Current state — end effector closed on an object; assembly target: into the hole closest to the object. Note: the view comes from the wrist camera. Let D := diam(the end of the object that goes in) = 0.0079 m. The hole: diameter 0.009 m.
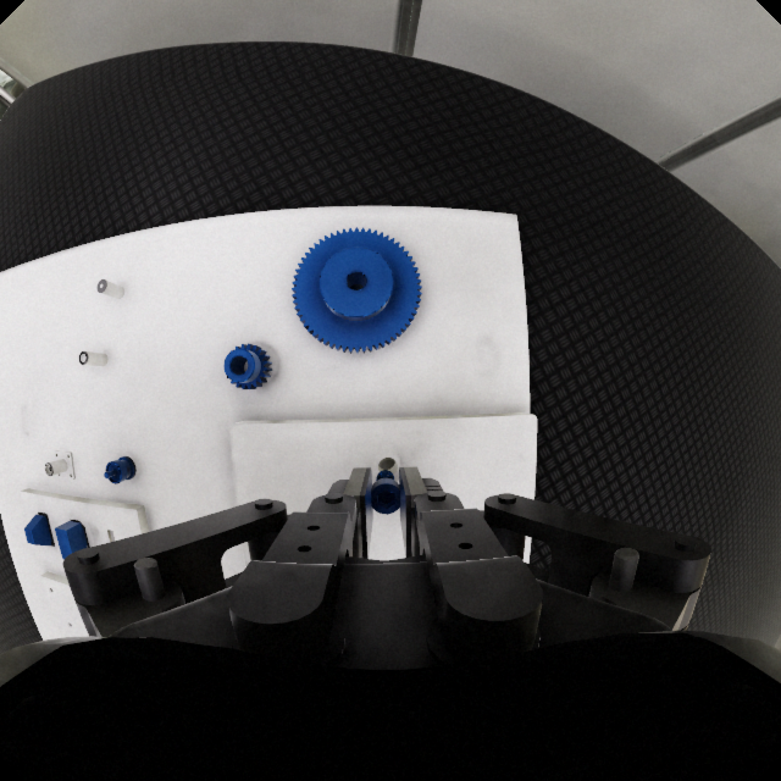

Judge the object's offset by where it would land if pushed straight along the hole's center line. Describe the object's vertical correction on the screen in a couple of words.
Move it up
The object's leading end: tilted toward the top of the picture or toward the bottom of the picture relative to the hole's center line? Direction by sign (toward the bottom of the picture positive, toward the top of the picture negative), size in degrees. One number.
-2
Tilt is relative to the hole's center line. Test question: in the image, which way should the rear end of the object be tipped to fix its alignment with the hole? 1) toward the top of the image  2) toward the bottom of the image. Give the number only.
1
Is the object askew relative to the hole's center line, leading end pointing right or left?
Right
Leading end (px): (385, 478)
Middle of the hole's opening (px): (388, 467)
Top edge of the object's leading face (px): (385, 469)
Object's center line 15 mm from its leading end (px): (385, 488)
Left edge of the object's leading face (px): (376, 478)
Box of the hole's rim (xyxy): [378, 457, 397, 476]
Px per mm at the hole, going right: 2.1
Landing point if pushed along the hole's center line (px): (384, 473)
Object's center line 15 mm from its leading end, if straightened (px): (387, 487)
